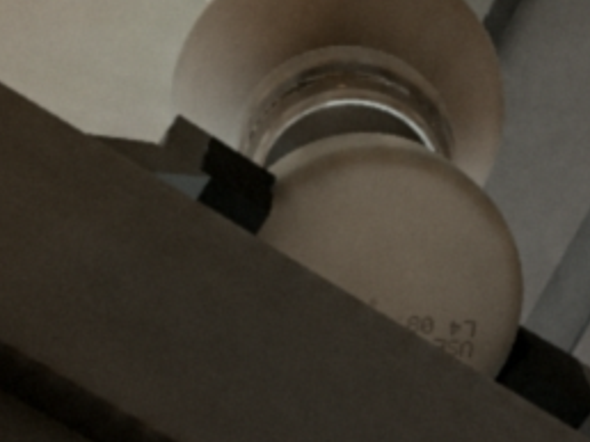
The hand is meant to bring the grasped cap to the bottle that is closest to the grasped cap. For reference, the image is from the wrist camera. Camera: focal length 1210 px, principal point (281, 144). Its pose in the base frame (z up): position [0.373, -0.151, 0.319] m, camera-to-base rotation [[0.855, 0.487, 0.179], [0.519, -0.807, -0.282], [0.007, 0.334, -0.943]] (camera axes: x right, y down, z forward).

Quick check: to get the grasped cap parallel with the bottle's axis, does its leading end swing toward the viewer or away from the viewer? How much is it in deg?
12° toward

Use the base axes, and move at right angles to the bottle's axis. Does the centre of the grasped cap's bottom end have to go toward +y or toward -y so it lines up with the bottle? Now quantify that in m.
0.0029 m -y

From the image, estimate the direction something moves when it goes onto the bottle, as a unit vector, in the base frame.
[0.00, 0.00, -1.00]

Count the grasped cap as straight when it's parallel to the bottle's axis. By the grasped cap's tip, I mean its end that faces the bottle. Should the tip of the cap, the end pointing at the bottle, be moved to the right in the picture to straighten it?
Yes

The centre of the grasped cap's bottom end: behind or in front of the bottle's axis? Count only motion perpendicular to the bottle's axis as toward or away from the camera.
in front

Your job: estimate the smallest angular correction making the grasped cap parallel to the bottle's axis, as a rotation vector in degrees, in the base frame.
[12, 3, 0]

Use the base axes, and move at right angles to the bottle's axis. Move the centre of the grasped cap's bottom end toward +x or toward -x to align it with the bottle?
+x
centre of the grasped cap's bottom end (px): (361, 275)
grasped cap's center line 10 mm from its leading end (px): (372, 294)
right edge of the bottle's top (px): (448, 173)
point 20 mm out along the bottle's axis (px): (356, 238)
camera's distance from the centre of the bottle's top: 20.3 cm
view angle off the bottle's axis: 22°
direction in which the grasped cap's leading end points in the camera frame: [-0.06, -0.13, 0.99]
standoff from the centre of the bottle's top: 0.0410 m
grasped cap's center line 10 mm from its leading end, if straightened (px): (367, 310)
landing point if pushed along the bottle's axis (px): (344, 167)
